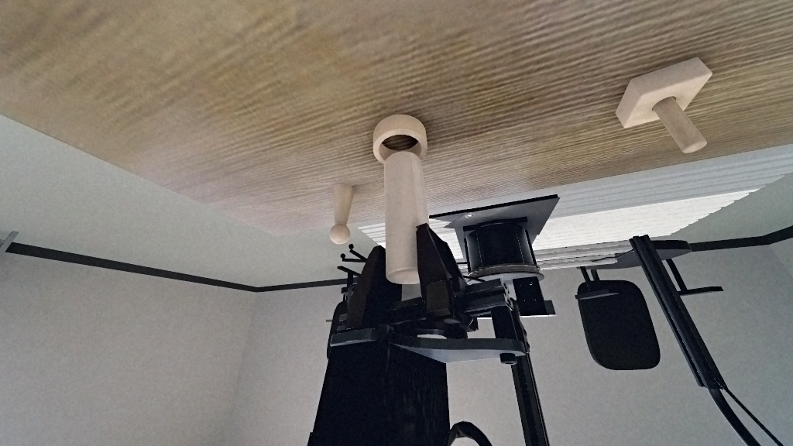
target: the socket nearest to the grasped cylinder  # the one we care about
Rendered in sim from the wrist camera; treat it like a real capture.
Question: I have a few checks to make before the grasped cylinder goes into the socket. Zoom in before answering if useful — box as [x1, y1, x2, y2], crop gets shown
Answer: [260, 100, 480, 320]
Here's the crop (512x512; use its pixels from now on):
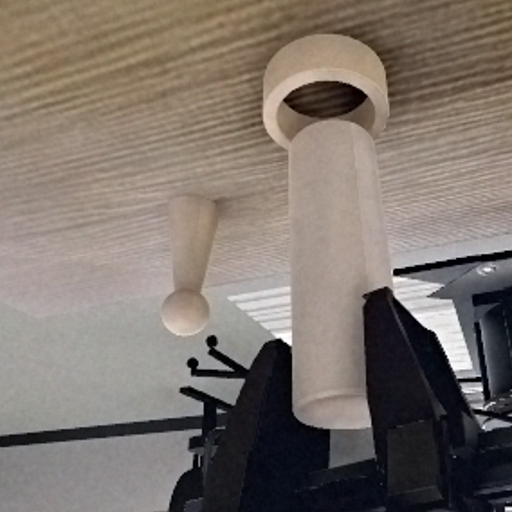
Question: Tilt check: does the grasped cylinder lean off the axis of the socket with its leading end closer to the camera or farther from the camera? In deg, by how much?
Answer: Farther, 6 deg
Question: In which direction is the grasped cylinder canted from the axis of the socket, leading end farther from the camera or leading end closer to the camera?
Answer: Farther
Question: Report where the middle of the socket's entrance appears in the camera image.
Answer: (325, 119)
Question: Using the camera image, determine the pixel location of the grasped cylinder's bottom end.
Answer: (331, 152)
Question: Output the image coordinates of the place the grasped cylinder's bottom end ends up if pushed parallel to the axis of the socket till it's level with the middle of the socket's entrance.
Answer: (331, 140)
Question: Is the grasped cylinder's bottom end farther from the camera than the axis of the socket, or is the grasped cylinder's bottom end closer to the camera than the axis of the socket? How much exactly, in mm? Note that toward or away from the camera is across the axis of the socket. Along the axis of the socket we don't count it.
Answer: Farther, 10 mm
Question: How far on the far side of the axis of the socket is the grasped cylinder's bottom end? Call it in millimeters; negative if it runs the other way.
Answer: 10
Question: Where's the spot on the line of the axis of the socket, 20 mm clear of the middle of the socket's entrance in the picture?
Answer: (327, 169)
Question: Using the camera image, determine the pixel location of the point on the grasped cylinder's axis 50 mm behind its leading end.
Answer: (341, 279)
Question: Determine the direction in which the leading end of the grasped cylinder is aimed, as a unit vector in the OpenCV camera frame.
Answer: [-0.04, -0.86, 0.51]
